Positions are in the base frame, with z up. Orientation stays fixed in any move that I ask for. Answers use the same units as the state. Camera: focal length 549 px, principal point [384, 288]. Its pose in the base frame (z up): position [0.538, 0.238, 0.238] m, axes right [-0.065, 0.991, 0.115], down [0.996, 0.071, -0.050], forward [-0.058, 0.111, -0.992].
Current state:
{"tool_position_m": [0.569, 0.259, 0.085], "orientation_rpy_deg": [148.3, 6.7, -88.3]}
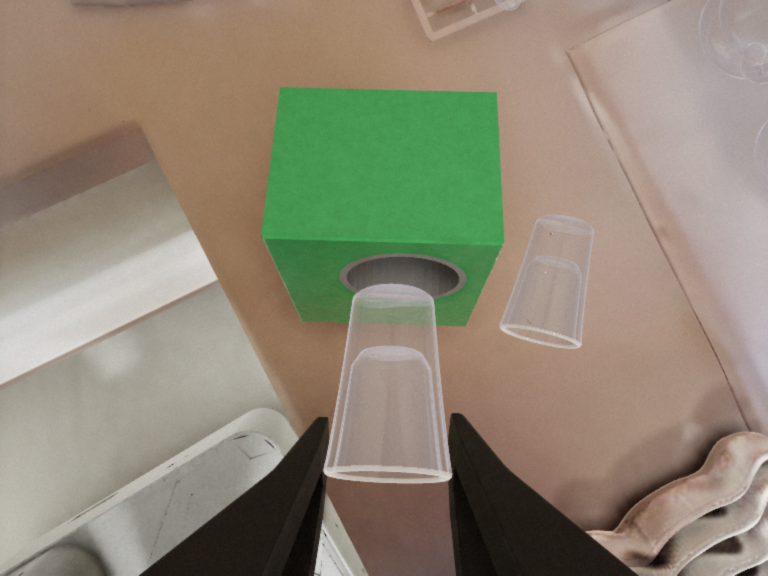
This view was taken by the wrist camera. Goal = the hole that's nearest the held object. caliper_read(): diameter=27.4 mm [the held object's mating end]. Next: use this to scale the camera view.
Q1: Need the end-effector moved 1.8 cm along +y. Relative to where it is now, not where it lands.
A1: [0.000, 0.018, 0.000]
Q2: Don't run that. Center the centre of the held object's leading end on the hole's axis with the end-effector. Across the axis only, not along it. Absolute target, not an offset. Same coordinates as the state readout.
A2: [0.565, 0.260, 0.096]
